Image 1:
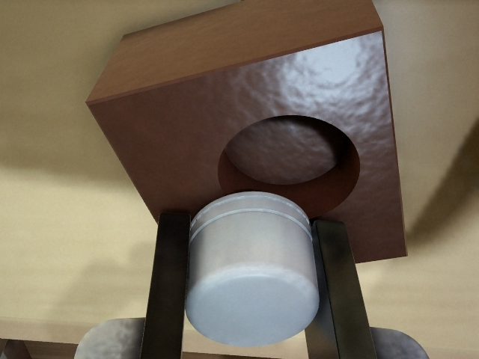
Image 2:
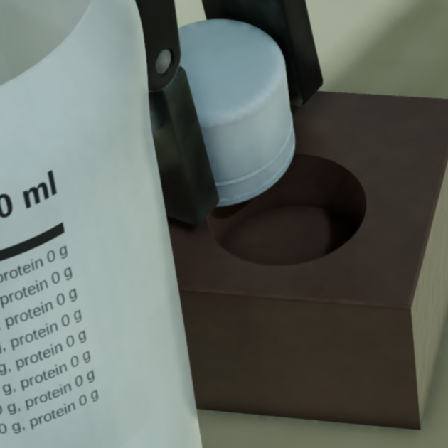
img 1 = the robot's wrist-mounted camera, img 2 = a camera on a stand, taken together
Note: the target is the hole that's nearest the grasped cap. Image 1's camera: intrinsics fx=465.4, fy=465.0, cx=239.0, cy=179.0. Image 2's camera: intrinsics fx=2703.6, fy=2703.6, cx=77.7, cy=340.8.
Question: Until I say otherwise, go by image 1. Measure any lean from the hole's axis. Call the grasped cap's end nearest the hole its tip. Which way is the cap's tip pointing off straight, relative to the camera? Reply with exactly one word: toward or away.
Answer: away
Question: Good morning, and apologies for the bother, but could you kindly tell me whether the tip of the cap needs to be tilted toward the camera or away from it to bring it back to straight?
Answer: Toward
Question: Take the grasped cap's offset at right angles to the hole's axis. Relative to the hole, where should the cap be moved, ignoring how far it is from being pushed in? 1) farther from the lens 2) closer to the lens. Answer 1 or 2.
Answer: 2
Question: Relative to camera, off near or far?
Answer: Far
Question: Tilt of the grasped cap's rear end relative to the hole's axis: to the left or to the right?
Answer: right
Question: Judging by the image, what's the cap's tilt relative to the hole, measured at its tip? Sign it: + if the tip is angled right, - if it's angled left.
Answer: -4.8°
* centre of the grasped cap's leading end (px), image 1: (249, 236)
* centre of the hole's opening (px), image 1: (287, 174)
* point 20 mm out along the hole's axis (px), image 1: (290, 239)
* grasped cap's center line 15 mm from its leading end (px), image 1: (252, 283)
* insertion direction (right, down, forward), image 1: [0.05, -0.65, 0.76]
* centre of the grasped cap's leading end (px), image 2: (219, 151)
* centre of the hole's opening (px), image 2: (285, 208)
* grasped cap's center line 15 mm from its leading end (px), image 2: (210, 98)
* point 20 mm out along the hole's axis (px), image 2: (276, 132)
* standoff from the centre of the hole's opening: 1.5 mm
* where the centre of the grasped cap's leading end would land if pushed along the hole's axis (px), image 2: (220, 156)
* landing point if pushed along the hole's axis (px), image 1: (249, 231)
